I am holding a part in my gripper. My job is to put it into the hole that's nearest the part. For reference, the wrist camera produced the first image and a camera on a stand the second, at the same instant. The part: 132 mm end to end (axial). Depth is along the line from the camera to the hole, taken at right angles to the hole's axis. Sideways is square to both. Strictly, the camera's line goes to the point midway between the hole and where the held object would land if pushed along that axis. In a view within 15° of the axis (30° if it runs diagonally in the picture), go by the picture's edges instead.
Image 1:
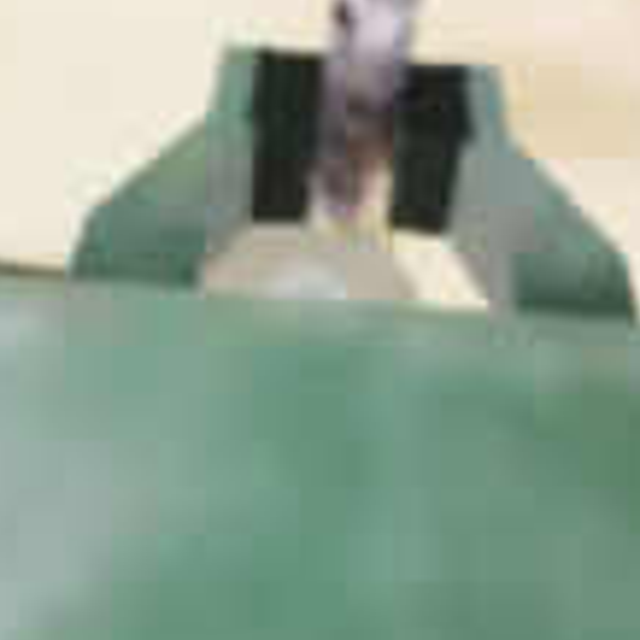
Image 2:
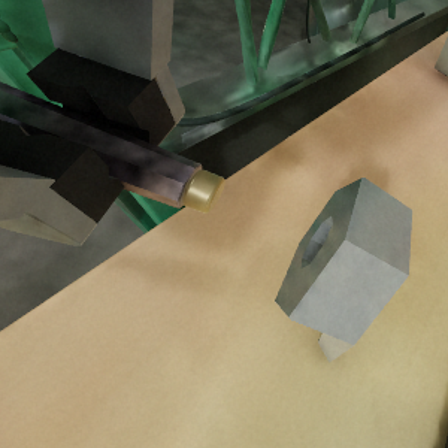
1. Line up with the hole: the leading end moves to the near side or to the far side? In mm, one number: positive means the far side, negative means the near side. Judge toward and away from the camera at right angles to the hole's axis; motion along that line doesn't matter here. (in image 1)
-7
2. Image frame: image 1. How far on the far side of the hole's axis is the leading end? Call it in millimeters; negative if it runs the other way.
+7
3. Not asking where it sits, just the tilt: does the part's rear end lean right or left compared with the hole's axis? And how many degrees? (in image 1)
left, 7.6°
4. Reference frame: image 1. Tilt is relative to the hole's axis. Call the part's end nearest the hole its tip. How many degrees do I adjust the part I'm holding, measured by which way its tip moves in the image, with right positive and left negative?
-7.6°
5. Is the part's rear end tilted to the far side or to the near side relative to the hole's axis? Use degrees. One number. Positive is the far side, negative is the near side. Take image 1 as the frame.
+2.9
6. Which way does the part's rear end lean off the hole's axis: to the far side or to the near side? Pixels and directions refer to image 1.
far side
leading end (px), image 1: (340, 209)
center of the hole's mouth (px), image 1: (304, 310)
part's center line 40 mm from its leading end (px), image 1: (366, 55)
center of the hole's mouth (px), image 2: (316, 241)
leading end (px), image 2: (217, 196)
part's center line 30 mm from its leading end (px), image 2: (70, 140)
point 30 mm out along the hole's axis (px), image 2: (203, 180)
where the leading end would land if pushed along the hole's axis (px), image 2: (309, 244)
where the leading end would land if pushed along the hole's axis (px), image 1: (312, 271)
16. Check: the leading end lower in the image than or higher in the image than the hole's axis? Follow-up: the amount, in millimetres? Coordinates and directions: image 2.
lower, 2 mm
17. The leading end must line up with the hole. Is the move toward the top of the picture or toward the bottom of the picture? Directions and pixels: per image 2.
up
